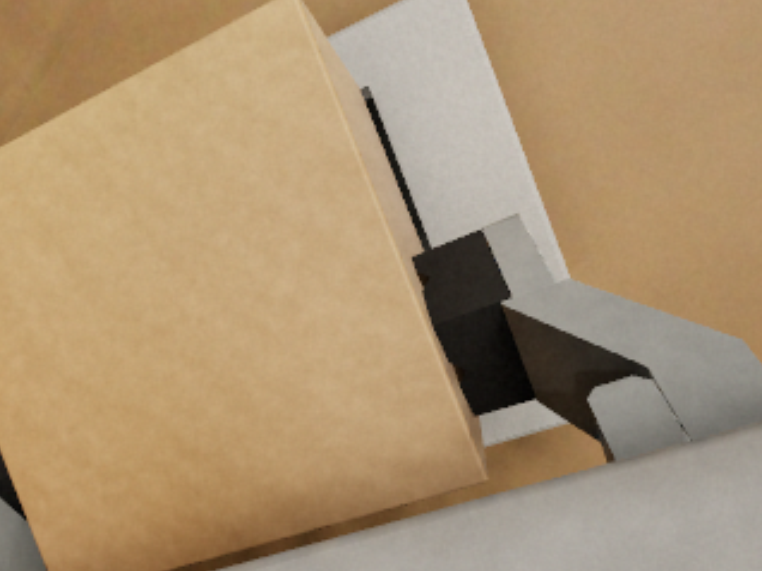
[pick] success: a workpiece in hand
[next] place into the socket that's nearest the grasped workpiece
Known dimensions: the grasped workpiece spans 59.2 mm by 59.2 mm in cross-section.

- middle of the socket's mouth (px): (285, 284)
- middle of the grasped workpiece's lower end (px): (274, 290)
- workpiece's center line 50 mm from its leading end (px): (189, 317)
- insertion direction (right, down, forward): [0.27, -0.20, 0.94]
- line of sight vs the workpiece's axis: 14°
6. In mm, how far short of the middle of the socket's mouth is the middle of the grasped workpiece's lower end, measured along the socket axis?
Hard to tell when looking along the axis: probably 1 to 18 mm. A side view would help.
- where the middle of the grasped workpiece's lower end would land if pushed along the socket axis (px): (281, 283)
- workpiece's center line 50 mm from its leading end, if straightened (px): (202, 350)
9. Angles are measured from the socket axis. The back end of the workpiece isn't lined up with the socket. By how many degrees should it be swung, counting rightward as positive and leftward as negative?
+2°
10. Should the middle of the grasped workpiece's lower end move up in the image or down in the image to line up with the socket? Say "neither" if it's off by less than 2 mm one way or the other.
neither
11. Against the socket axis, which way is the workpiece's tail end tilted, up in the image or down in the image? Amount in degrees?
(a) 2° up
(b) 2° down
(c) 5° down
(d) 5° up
d
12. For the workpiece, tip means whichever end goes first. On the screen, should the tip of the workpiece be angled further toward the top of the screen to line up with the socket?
Yes
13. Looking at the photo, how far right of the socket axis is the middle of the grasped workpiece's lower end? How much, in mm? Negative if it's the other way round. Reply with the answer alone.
-1
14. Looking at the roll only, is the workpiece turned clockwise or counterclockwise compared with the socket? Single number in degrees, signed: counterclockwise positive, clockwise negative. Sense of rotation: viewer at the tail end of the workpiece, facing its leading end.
0
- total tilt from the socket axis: 5°
